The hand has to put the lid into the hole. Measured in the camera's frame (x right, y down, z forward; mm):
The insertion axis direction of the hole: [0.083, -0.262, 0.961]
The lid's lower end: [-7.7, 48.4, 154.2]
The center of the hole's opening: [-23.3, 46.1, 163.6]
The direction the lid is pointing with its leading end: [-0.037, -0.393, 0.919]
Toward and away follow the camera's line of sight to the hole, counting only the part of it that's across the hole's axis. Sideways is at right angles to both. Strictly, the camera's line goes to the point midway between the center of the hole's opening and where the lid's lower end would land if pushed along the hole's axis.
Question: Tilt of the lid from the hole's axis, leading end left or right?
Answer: left
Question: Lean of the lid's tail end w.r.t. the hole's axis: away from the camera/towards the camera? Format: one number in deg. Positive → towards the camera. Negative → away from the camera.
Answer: -6
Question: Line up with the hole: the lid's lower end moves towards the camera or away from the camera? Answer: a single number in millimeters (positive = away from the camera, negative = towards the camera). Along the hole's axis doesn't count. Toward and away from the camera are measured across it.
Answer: +5.1
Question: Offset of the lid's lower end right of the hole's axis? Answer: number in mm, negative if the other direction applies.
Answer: +15.6
